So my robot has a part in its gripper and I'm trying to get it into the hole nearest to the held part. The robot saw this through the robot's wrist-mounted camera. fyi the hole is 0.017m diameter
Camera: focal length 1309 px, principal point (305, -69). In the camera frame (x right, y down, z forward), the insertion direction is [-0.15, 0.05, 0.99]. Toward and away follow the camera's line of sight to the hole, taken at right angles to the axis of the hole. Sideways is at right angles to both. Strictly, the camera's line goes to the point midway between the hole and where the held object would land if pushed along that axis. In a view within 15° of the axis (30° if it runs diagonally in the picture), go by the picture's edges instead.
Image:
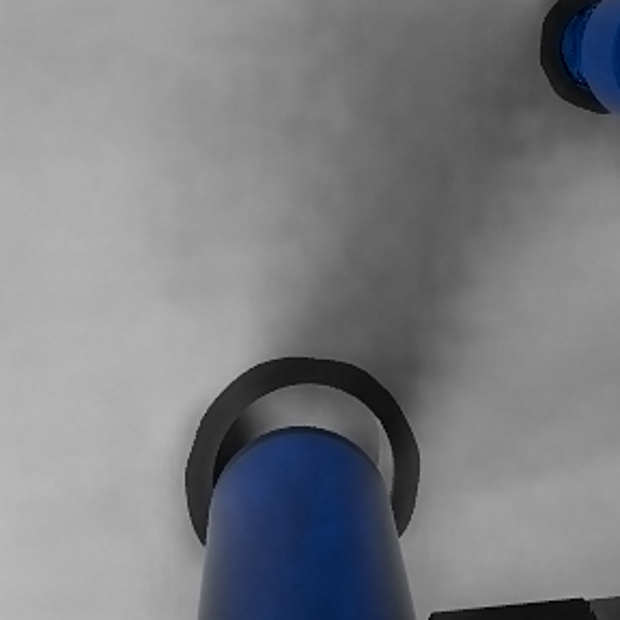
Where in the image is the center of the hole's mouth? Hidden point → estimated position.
(304, 477)

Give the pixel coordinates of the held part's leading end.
(300, 515)

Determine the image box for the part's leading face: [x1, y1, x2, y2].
[209, 424, 390, 607]

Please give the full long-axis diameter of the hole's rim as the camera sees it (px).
192 px

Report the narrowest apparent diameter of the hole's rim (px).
179 px

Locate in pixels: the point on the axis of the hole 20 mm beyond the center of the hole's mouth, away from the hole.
(342, 572)

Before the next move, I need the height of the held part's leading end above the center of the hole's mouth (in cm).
0.74 cm

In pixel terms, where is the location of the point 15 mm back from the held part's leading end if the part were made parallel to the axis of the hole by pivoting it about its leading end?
(328, 594)

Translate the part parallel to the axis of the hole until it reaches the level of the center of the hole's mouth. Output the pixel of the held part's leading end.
(289, 483)

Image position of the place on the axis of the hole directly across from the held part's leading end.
(317, 509)

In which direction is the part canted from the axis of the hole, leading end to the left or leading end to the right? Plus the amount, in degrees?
Right, 7 degrees

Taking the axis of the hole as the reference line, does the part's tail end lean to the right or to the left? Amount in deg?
Left, 7 degrees

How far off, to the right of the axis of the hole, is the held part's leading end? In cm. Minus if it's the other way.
-0.16
